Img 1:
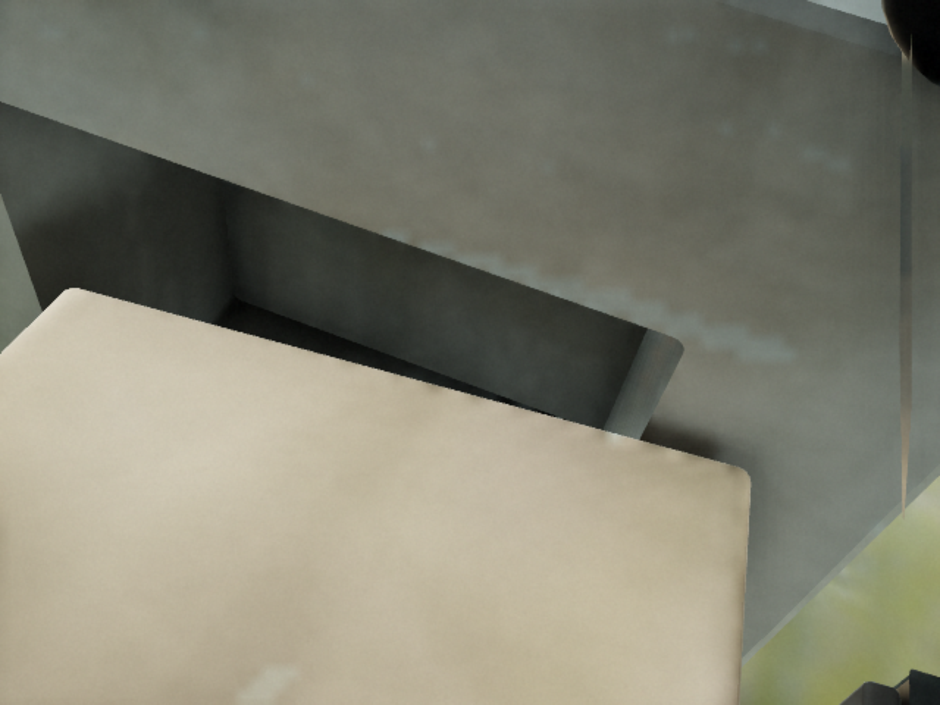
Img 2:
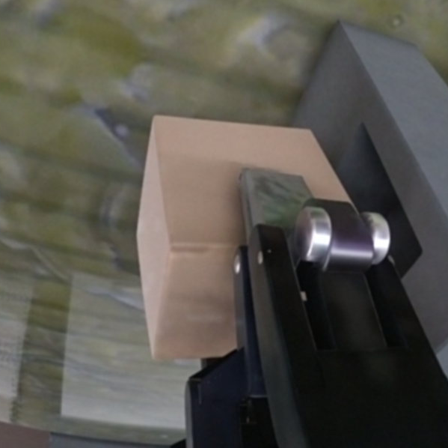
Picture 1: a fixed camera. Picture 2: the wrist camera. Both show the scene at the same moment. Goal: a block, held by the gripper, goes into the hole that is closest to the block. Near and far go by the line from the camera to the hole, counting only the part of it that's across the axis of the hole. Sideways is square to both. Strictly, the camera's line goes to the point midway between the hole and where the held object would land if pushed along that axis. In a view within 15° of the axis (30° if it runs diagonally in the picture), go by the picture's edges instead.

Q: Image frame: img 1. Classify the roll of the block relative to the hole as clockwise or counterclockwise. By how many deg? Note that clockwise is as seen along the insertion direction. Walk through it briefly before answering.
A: Across its leading end, its midline runs from (122, 489) to (662, 652)
Matched to the hole, that would run from (120, 477) to (656, 662)
So it's rolled about 4° counterclockwise
Final answer: counterclockwise, 4 deg

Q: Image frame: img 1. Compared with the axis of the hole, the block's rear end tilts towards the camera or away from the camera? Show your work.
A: Leading end at (381, 567)
10 mm back along its center line: (347, 650)
If it were straight, that would be at (341, 653)
The difference has a component of 4.5 px towards the camera
At about 3.6 px/mm, that's 4.5 / 3.6 = 1.2 mm
Its rear end leans asin(1.2 / 10) = 7° that way, so its leading end points away from the camera
Final answer: towards

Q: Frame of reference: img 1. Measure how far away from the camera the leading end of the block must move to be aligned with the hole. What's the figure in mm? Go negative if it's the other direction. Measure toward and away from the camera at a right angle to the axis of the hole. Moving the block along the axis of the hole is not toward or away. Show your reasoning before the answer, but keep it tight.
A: Img 1: leading end at (381, 567), hole at (309, 428)
Img 2: leading end at (312, 239), hole at (348, 240)
Let g be the gap along the axis, d the offset away from img 1's camera, and s the offset to the right in img 1
s ≈ 13.6 mm
In img 1 it looks 9.0 mm out along the axis: 0.86 g + 0.5 d - 0.04 s = 9.0
In img 2 it looks 0.9 mm across the axis (down is positive): -0.87 d + 0.5 s = 0.9
Solving: g = 7.2 mm, d = 6.8 mm
Final answer: -6.8

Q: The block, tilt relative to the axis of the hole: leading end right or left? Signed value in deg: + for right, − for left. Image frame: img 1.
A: -1
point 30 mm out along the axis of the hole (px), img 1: (149, 697)
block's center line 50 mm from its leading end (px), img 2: (180, 239)
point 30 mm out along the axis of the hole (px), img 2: (268, 231)
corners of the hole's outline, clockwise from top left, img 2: (362, 120), (423, 252), (333, 356), (300, 231)
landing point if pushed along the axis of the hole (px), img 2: (329, 240)
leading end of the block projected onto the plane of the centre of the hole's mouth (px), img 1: (406, 513)

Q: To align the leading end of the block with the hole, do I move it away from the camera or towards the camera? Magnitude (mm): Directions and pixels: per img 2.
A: towards, 15.2 mm
